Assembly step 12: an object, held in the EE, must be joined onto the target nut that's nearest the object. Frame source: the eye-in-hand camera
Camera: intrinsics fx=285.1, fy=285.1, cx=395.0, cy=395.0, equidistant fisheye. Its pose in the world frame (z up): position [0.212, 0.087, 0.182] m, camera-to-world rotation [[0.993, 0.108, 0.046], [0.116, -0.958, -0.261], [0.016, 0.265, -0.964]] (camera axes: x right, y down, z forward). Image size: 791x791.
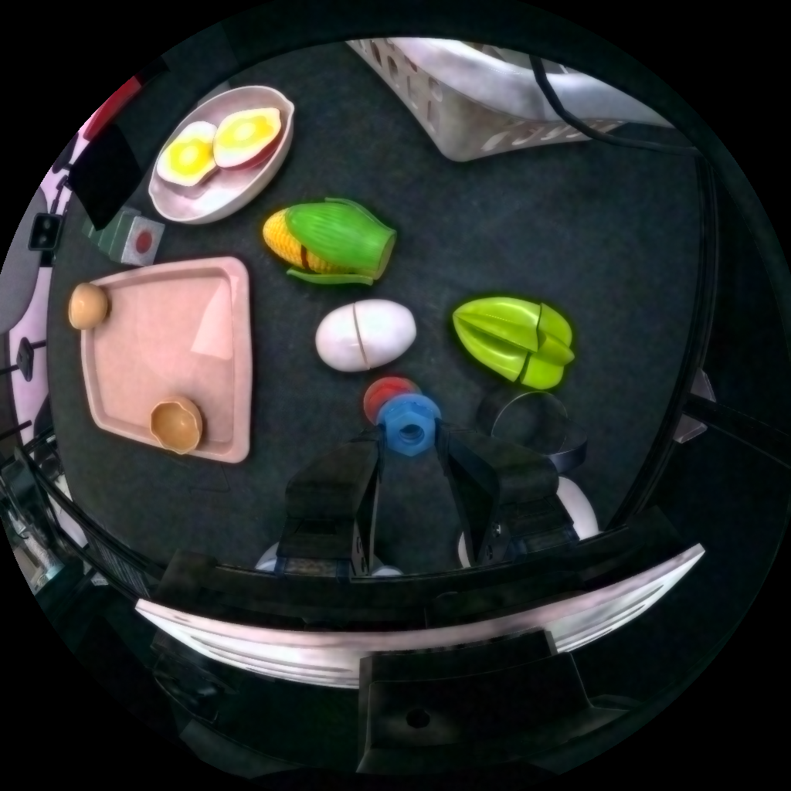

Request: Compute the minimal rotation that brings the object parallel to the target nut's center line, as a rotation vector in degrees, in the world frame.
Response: [-11, -3, 0]

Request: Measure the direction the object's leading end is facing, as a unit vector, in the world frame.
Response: [-0.05, 0.19, -0.98]

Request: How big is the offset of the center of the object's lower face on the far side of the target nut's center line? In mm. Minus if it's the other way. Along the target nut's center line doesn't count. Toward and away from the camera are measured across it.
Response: 2.5

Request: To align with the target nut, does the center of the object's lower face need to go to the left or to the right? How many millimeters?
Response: 8.6 mm left

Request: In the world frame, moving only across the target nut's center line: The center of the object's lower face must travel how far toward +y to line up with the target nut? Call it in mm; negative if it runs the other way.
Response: 0.7

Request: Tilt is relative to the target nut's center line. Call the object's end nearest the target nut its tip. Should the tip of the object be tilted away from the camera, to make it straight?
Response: Yes

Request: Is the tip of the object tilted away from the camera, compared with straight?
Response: No

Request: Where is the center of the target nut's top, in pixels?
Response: [392, 410]

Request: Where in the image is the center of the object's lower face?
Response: [408, 421]

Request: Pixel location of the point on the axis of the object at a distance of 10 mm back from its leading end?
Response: [410, 432]

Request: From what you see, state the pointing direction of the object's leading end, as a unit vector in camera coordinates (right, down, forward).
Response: [-0.04, -0.44, 0.89]

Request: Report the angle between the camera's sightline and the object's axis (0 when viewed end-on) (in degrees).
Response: 32.1

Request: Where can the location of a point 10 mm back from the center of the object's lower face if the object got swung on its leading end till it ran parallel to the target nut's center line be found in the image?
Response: [410, 428]

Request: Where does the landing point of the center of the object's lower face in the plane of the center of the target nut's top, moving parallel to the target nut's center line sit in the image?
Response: [407, 413]
